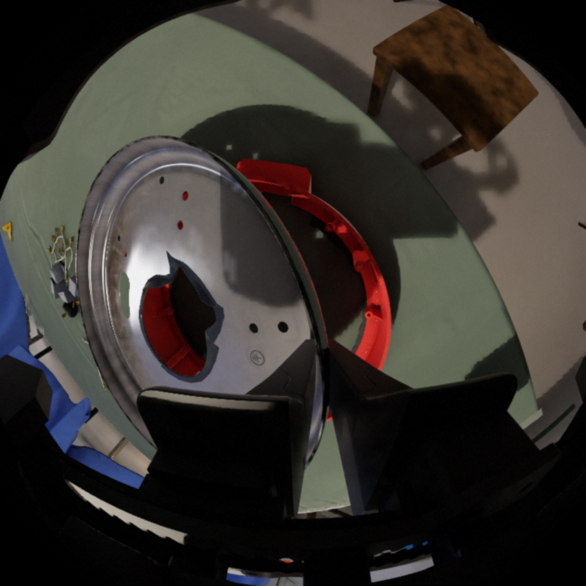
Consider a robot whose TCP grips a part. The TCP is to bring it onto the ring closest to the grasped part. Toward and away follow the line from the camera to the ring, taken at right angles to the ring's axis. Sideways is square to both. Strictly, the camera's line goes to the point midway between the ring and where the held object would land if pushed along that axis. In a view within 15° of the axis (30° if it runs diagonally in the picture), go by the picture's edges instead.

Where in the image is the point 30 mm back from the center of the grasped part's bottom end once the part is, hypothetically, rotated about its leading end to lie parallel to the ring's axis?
(159, 361)
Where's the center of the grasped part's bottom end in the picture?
(186, 337)
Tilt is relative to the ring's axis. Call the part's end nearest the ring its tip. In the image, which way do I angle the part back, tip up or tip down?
Tip up
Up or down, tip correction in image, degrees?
Up 12°
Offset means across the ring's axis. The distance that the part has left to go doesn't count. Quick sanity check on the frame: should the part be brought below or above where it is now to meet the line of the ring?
Below
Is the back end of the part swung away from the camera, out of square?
Yes
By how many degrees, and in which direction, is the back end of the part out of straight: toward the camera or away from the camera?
5°, away from the camera
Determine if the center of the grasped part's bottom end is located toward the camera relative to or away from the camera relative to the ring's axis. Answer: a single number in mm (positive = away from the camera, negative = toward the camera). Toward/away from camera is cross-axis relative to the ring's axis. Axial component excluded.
3.7
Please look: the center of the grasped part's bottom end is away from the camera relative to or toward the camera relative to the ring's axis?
Away
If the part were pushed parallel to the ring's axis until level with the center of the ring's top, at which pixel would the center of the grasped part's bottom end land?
(210, 317)
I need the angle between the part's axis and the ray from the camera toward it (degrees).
54°
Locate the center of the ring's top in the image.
(235, 338)
